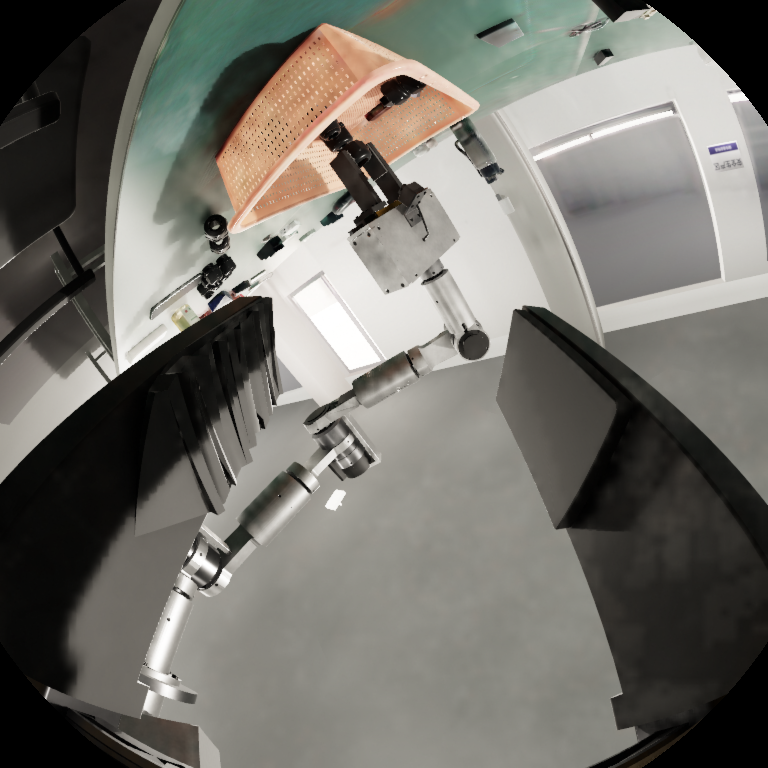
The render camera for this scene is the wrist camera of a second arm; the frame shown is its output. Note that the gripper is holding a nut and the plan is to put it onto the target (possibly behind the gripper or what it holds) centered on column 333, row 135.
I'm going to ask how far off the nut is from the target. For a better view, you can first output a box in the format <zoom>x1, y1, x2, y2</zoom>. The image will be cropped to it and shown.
<zoom>310, 80, 410, 180</zoom>
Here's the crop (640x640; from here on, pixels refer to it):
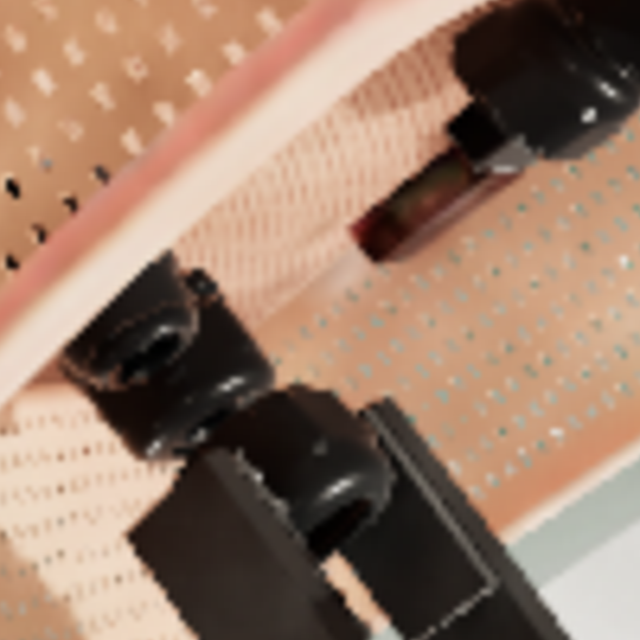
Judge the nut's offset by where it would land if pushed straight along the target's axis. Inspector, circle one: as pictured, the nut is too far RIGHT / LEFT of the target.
Right
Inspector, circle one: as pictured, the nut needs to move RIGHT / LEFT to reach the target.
Left
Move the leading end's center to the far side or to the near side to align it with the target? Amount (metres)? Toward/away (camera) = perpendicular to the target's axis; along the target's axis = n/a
Can't tell exactly from this view: somewhere between 0.0000 m and 0.0180 m to the far side. A closer look or another angle would help.
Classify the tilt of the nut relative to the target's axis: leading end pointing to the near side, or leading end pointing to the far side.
far side
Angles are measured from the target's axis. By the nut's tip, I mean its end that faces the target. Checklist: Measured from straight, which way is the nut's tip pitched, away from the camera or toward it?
The tip is pitched 5° away from the camera.
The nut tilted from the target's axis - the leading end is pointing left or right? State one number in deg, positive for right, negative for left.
-7
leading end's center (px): (241, 449)
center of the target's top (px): (151, 357)
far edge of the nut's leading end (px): (260, 473)
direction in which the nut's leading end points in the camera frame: [-0.64, -0.72, -0.27]
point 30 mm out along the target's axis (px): (236, 466)
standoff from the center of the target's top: 0.0281 m
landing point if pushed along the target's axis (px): (161, 347)
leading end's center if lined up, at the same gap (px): (230, 459)
